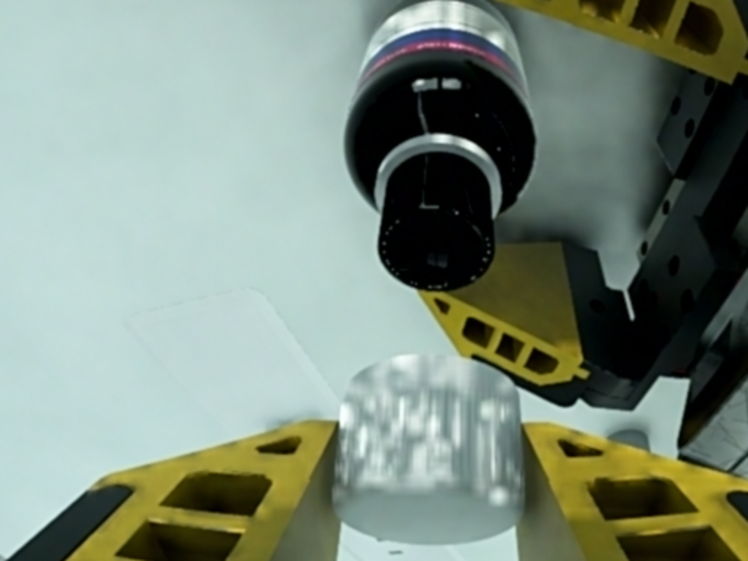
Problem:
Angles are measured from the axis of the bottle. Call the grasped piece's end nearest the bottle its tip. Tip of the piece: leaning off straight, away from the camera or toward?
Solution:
Toward
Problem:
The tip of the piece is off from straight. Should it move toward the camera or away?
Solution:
away
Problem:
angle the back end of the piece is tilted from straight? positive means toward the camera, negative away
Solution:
-5.5°
